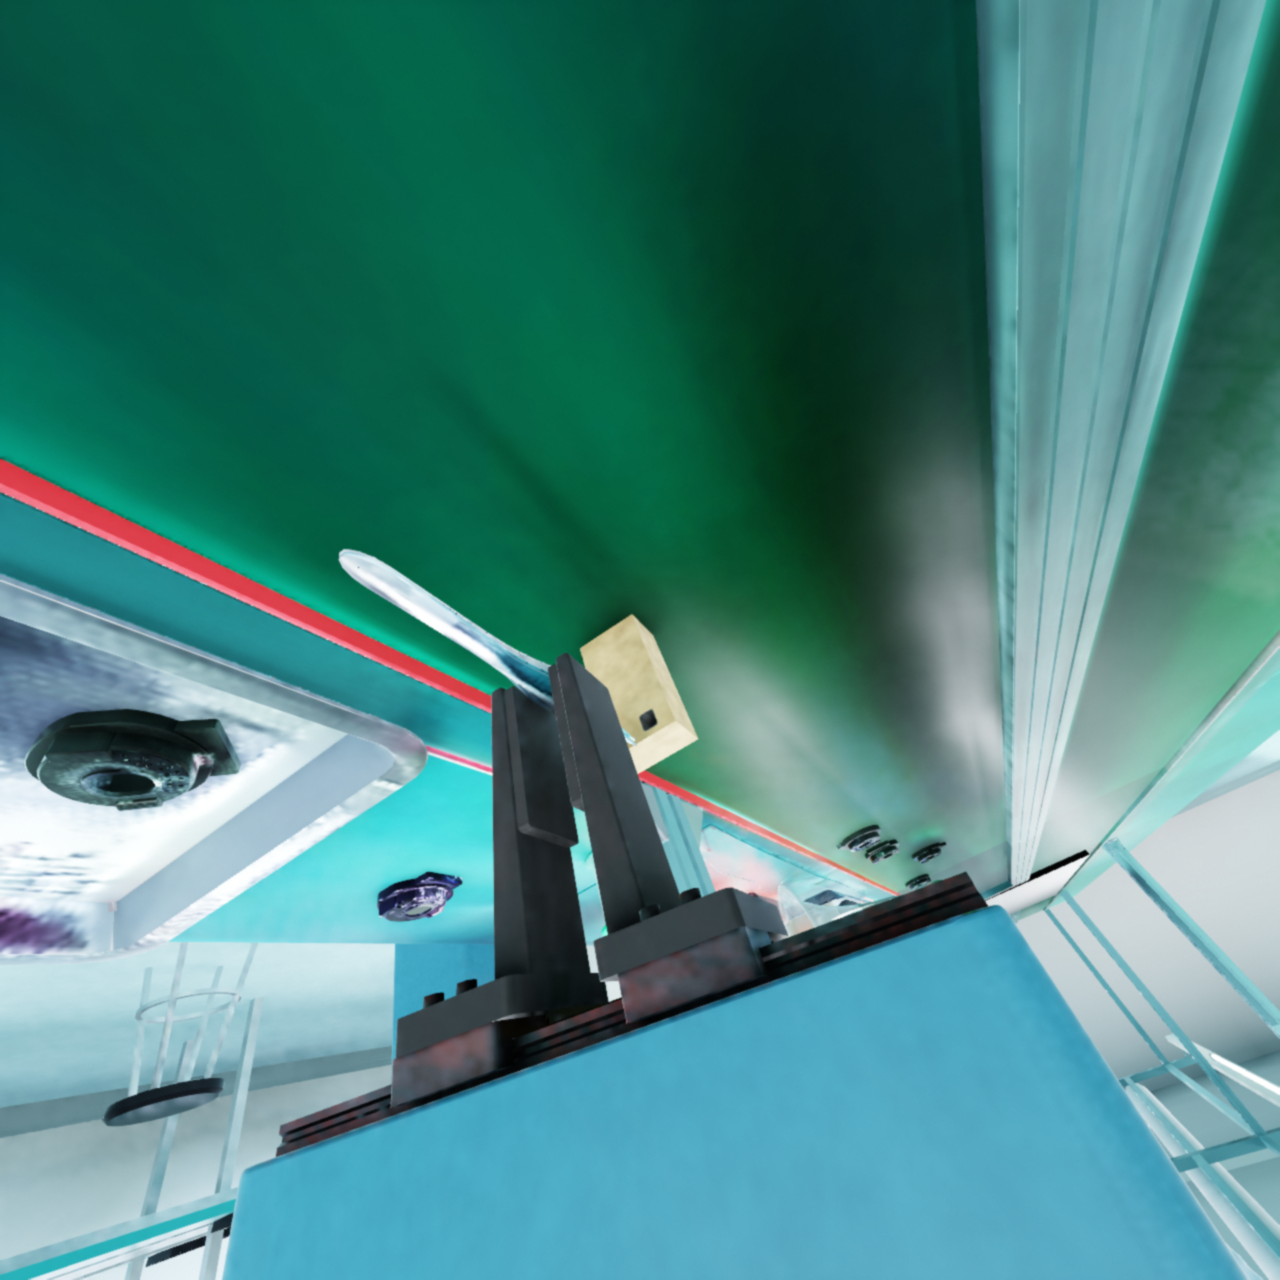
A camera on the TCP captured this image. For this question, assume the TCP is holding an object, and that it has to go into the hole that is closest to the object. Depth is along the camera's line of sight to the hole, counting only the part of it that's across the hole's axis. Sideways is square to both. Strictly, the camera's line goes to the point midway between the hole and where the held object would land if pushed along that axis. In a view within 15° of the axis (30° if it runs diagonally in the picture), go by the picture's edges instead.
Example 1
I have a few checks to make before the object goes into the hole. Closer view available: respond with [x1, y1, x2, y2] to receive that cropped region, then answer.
[580, 690, 690, 800]
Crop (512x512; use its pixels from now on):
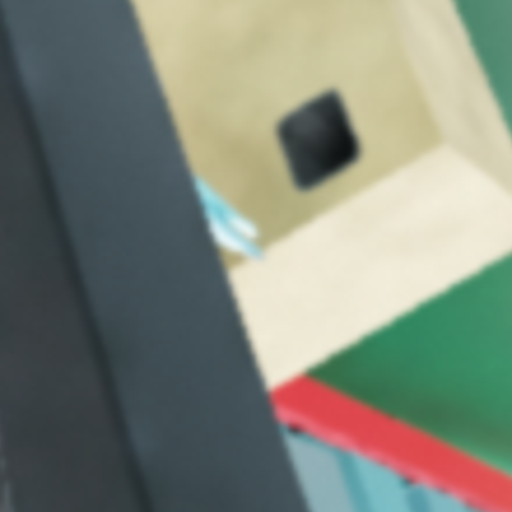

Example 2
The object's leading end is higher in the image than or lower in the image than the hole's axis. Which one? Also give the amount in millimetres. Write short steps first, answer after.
Leading end at [257, 244], hole at [317, 140]
Gap along the axis ≈ 1.7 mm
Pushed straight in, it lands at [267, 250]
Its miss has a component of 119.7 px toward the bottom of the picture
Scale that way ≈ 11.95 px/mm
Offset = 119.7 / 11.95 = 10.0 mm
=> 10.0 mm lower

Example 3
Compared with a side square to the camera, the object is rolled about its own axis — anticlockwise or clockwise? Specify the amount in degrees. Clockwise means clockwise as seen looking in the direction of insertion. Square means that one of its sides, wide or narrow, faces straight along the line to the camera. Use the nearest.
35° clockwise
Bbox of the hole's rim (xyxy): [276, 89, 360, 191]
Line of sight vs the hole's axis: 36°
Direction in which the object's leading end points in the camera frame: [0.42, 0.44, 0.80]
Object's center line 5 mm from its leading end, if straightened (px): [227, 224]
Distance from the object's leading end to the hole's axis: 10.2 mm
